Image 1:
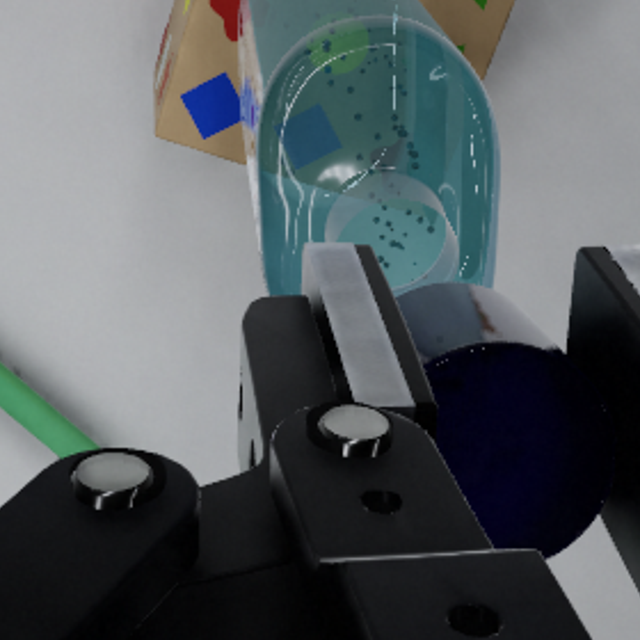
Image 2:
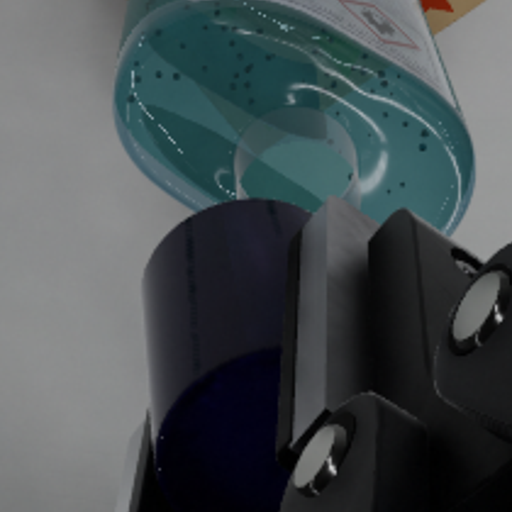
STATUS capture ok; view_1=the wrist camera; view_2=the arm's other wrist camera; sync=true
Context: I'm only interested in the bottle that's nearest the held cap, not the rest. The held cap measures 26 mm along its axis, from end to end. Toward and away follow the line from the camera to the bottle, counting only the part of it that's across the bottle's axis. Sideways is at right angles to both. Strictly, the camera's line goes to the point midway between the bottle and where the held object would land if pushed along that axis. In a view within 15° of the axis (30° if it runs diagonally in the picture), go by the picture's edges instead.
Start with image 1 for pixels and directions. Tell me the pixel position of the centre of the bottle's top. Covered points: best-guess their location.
(389, 232)

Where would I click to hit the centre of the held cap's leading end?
(446, 381)

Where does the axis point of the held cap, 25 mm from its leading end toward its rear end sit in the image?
(491, 457)

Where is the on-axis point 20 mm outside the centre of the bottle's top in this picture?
(409, 289)

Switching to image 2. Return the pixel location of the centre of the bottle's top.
(293, 164)

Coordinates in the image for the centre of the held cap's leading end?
(246, 287)

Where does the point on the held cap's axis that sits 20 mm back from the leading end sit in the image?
(271, 408)

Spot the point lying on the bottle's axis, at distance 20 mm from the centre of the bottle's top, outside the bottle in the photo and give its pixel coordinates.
(301, 241)

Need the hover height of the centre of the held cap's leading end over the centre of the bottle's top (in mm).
32.3 mm

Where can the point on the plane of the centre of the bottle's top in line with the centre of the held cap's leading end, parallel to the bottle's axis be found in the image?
(241, 156)

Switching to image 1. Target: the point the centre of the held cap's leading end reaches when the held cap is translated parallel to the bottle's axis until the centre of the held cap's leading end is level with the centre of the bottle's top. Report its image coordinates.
(408, 277)

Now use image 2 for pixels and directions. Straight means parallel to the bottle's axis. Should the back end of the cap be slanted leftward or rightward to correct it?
It should be slanted leftward.

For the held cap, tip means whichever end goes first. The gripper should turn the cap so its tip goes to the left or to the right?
So the tip goes to the right.

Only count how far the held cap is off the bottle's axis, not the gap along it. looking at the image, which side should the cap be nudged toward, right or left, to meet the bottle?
right

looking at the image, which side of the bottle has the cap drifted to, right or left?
left

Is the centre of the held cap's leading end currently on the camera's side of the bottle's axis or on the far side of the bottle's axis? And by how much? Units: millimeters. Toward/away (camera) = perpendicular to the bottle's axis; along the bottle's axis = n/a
camera's side, 1.7 mm

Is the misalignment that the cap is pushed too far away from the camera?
No

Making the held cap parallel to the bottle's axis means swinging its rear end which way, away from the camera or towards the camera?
towards

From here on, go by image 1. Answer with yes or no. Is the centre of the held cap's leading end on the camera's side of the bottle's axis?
no

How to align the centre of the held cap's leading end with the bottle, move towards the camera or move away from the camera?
towards

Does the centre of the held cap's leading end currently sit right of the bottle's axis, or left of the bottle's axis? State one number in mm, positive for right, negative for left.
+0.3

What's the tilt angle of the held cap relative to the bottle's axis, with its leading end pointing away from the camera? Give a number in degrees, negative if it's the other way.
+7

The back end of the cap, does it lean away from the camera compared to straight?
No
